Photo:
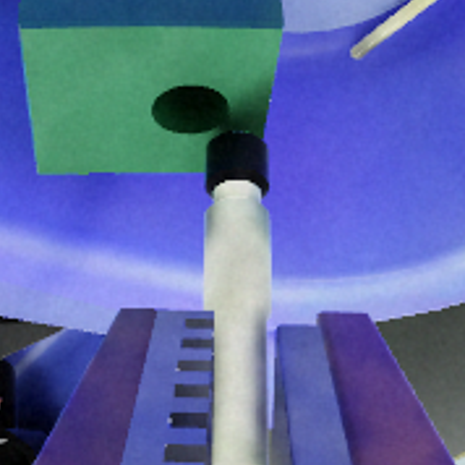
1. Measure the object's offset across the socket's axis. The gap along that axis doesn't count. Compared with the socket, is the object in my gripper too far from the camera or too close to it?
It's too far from the camera.
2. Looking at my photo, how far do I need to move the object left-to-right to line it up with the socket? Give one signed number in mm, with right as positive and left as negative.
-4.0 mm
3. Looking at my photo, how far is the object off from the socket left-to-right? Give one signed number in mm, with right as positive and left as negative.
+4.0 mm
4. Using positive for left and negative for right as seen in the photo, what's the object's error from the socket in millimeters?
-4.0 mm
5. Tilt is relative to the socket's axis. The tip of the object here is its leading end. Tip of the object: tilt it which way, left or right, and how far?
3° to the left
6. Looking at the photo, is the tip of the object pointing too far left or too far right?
It's pointing too far right.
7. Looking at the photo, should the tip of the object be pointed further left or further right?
It should be pointed further left.
